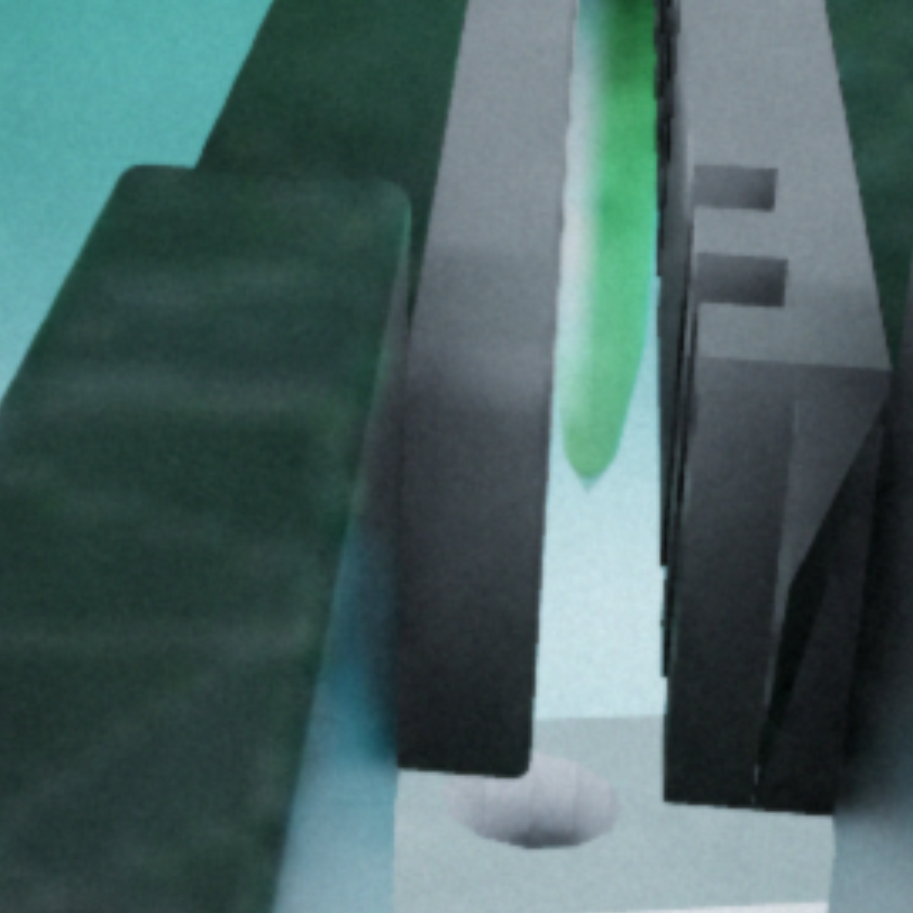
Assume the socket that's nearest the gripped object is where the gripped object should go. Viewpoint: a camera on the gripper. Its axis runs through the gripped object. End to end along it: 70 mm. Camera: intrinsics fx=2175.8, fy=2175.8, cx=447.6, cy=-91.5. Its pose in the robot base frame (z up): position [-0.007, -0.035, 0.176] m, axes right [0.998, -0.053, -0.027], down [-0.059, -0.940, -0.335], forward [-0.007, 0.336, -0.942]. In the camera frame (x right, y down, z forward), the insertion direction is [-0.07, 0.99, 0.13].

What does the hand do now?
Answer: Swing the gripped object's back end 18° further from the camera, pivoting on its leading end. Move the gripped object 2 mm to the left. Then guide it straight in.

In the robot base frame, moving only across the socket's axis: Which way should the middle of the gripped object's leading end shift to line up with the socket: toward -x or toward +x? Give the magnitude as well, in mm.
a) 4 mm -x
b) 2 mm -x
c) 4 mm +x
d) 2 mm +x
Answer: b

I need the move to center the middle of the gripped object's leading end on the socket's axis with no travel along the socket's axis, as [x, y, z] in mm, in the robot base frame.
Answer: [-1.6, 0.4, -0.2]

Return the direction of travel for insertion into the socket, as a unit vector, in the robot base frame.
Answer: [-0.13, -0.88, -0.45]

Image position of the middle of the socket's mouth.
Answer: [531, 798]

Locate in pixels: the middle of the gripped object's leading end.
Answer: [586, 495]

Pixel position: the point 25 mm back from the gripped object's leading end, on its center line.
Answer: [616, 69]

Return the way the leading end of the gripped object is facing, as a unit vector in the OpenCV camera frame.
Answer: [-0.03, 0.90, 0.43]

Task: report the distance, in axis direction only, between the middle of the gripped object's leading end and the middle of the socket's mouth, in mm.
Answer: 17 mm

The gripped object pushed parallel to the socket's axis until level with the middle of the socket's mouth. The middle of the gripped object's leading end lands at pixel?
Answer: [562, 804]
